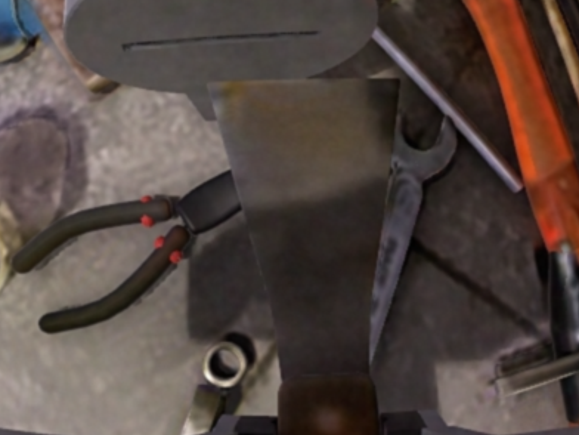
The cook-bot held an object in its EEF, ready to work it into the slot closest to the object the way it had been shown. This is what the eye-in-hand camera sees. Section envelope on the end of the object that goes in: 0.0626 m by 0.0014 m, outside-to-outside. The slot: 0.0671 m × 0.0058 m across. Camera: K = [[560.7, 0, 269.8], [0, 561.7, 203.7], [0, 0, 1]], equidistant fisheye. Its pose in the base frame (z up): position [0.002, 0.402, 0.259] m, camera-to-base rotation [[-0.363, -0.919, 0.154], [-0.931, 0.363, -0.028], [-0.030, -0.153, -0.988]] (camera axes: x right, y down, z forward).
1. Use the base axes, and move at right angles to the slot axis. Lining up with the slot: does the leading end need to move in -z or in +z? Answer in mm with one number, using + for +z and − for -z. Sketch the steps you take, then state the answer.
Move right ≈ -26.1 mm, along [-0.29, -0.96, -0.01]
Move away from the camera ≈ 1.8 mm, along [0.00, 0.01, -1.00]
z: -26.1 × -0.01 + 1.8 × -1.0 = -1.5 mm
So: -1.5

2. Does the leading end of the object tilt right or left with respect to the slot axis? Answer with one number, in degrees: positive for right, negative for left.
2

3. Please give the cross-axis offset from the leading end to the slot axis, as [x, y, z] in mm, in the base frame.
[7.5, 25.0, -1.5]

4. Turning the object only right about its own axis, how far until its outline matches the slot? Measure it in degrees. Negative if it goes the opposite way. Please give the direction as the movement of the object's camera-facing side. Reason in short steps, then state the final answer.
Across its leading end, its midline runs from [208, 82] to [398, 78]
Matched to the slot, that would run from [207, 80] to [398, 80]
So it's rolled about 3° left
So: 3

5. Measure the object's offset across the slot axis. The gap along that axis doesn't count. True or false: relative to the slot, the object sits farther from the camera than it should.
False

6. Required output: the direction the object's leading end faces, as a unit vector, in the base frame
[0.91, -0.31, -0.27]

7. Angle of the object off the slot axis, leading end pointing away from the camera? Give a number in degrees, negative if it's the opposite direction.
16

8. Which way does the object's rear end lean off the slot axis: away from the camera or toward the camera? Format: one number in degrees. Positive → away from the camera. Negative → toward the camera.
-16
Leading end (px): [304, 79]
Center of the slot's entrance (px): [221, 39]
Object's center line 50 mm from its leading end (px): [316, 223]
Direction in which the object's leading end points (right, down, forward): [-0.04, -0.91, 0.42]
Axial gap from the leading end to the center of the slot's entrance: 17.5 mm
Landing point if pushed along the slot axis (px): [299, 30]
